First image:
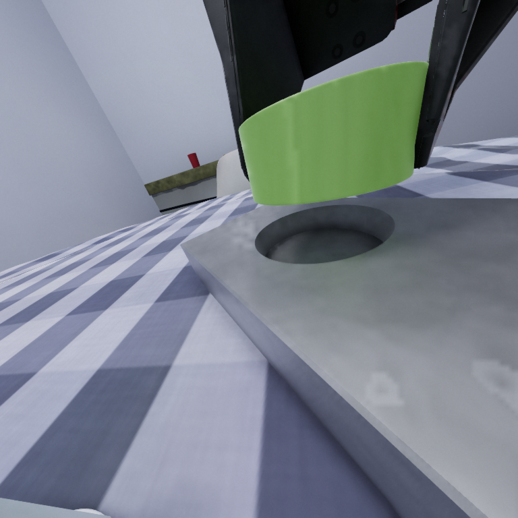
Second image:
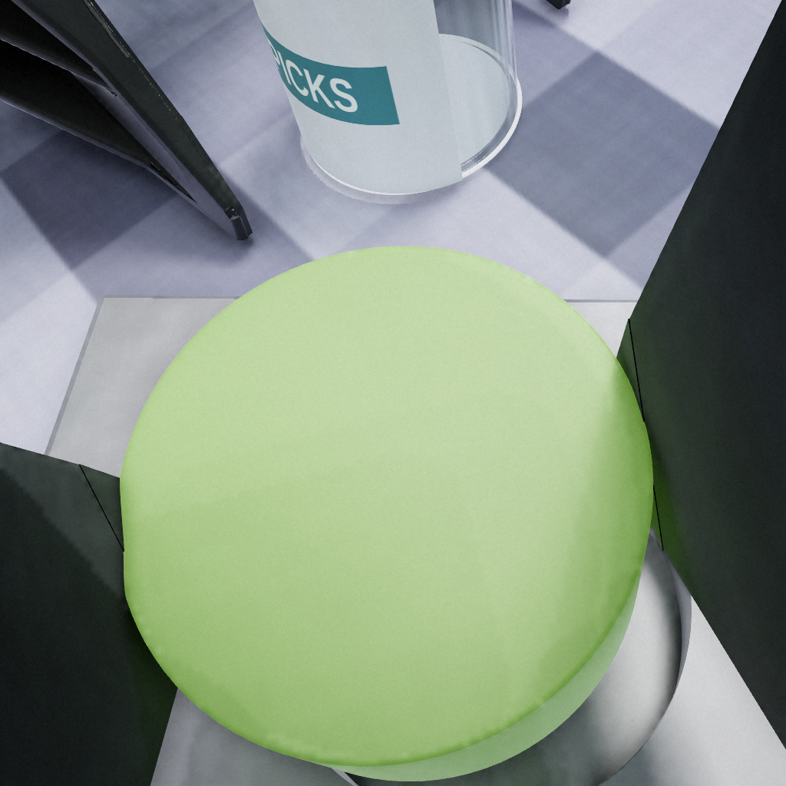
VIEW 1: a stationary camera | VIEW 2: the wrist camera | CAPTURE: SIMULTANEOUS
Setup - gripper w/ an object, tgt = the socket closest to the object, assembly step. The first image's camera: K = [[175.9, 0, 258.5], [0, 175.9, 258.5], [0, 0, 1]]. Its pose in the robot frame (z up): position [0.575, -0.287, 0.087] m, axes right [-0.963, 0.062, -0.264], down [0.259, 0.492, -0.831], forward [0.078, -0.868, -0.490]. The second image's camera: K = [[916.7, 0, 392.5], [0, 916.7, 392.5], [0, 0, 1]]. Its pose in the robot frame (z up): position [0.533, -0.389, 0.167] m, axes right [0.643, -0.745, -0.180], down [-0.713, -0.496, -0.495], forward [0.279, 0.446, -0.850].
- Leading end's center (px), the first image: [321, 185]
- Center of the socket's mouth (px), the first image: [315, 227]
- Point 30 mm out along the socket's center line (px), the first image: [306, 146]
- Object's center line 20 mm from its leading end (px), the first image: [318, 116]
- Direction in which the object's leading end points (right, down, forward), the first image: [0.21, 0.86, 0.46]
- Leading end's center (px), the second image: [410, 540]
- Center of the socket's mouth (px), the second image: [469, 589]
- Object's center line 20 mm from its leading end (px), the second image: [373, 477]
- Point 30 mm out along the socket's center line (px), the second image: [435, 494]
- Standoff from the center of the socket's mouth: 16.9 mm
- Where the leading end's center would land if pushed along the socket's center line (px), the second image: [432, 588]
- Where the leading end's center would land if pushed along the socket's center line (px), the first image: [325, 228]
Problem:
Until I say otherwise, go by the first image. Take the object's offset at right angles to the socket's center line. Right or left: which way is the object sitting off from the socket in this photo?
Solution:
right
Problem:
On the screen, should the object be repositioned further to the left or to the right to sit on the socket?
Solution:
It should be repositioned further to the left.
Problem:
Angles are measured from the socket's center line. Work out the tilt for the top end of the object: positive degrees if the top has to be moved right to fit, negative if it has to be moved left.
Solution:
-3°
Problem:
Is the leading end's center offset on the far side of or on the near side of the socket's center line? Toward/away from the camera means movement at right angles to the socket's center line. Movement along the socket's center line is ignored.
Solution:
Near side
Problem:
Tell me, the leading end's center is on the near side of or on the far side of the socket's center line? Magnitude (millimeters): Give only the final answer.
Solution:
Near side, 2.8 mm
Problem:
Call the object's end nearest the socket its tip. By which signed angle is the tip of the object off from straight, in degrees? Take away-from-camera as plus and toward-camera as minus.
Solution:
-3°
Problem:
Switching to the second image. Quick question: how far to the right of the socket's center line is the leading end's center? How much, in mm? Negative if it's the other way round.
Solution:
-4.2
